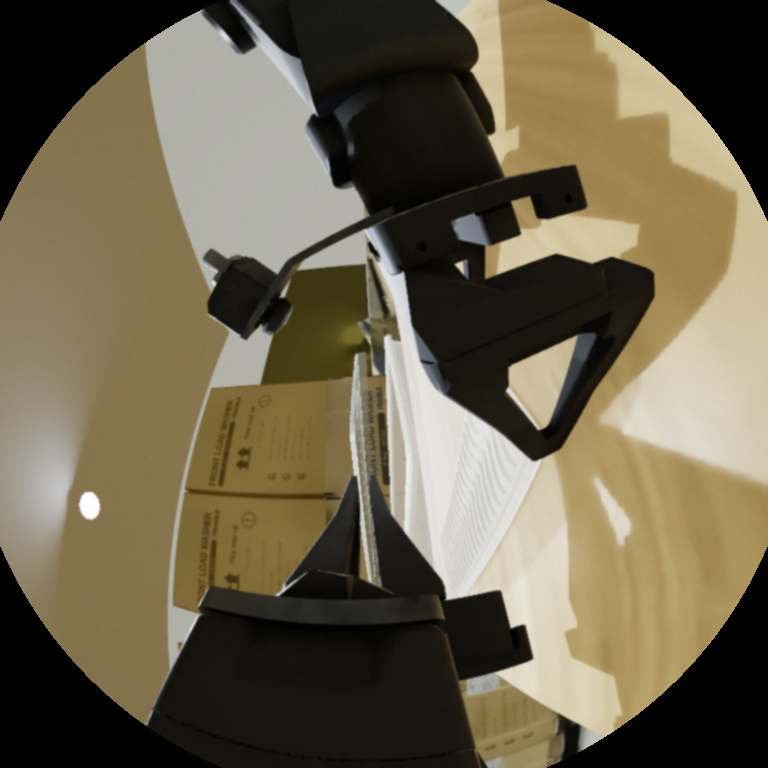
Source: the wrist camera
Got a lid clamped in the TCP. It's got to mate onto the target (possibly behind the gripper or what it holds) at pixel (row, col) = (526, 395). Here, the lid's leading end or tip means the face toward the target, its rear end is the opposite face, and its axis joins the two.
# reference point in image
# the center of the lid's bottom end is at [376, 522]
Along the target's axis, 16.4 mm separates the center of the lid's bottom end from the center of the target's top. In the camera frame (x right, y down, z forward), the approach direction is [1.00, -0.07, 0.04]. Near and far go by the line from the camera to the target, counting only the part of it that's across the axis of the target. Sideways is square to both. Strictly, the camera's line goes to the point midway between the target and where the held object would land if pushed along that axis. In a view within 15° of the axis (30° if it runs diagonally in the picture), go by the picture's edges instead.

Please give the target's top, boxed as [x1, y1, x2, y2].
[384, 330, 407, 623]

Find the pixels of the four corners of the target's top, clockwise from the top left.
[384, 330], [407, 454], [400, 623], [392, 543]

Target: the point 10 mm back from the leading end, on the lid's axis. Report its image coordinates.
[365, 523]

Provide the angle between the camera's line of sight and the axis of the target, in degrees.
88 degrees

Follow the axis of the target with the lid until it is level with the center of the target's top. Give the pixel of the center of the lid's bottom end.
[394, 521]

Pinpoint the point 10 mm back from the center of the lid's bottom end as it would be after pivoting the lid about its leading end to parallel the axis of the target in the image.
[365, 523]

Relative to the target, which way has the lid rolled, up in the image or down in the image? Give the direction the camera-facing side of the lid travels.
up

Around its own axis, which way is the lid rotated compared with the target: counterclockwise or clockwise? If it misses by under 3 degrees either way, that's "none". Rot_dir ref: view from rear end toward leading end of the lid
counterclockwise

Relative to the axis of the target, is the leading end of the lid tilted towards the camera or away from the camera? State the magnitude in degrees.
away, 1 degree

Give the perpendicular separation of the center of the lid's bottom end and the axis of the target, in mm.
31.6 mm
